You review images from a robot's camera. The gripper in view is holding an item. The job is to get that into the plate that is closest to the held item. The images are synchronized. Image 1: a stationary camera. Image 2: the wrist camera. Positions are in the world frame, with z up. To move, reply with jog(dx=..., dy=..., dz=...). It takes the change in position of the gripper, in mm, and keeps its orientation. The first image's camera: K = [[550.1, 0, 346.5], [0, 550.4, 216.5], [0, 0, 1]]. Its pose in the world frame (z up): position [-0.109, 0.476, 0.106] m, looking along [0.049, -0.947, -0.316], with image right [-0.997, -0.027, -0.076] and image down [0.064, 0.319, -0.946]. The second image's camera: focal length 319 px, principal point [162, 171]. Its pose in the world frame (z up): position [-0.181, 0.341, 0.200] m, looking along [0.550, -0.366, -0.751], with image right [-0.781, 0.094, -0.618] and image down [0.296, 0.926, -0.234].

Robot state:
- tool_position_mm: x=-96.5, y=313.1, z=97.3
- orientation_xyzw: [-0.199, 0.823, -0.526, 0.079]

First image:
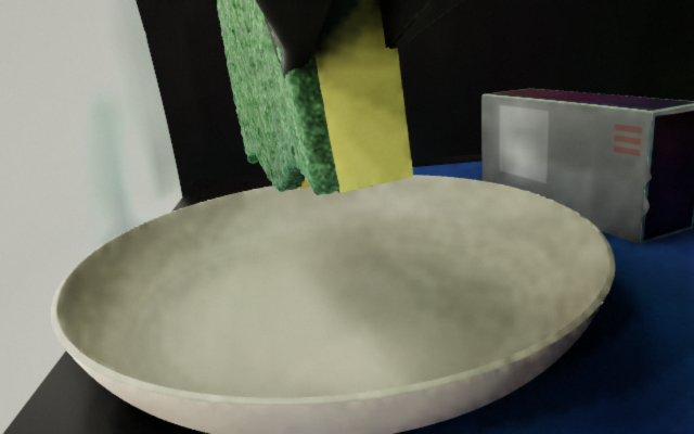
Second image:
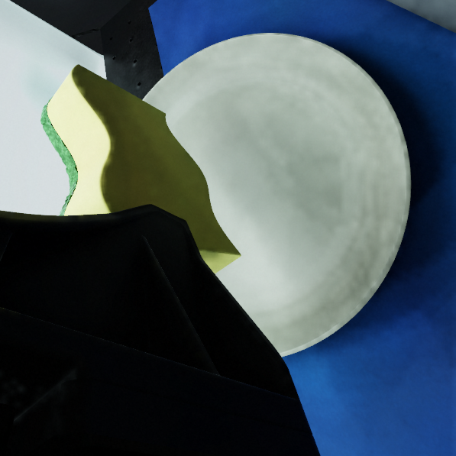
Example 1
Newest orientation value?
[-0.199, 0.823, -0.526, 0.079]

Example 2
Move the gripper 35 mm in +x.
jog(dx=35.0, dy=0.0, dz=0.0)
